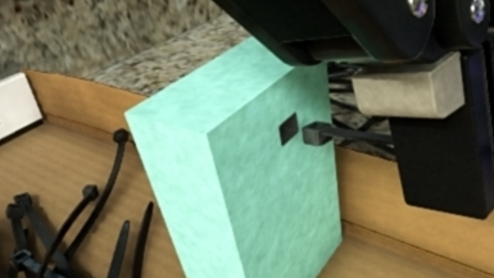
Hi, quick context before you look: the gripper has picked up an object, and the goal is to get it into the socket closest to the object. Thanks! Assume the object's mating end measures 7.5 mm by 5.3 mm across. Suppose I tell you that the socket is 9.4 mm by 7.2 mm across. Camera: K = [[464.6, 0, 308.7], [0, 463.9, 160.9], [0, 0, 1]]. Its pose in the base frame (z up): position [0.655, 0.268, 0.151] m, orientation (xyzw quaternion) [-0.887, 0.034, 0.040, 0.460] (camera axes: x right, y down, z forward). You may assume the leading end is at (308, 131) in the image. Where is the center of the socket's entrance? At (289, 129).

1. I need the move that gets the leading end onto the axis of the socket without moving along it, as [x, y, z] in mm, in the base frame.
[0.7, 1.1, -1.6]

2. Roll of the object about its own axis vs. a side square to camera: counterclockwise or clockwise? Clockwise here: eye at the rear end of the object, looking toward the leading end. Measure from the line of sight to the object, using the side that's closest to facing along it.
Counterclockwise

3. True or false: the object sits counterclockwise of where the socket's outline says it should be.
False.

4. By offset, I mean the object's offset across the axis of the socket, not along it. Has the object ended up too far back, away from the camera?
No

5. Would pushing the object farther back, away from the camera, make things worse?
No

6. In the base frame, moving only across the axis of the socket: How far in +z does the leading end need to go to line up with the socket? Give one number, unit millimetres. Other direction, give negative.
-2

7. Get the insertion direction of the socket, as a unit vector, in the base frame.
[-0.85, 0.53, 0.00]

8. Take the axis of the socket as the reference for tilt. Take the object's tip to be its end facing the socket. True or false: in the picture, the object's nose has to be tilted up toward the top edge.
True

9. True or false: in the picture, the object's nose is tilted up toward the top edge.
False

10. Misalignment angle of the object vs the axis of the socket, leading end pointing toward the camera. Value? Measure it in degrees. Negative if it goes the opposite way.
-14

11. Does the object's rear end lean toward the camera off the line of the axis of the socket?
Yes
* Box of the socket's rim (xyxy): [279, 112, 298, 146]
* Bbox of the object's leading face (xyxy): [298, 120, 317, 143]
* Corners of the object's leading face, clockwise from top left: (298, 127), (315, 120), (317, 135), (301, 143)
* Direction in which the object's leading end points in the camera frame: [-0.73, -0.14, 0.67]
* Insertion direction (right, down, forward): [-0.85, -0.23, 0.47]
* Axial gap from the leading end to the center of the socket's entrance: 8 mm
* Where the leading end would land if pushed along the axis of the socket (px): (285, 126)
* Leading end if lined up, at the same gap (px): (311, 134)
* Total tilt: 14°
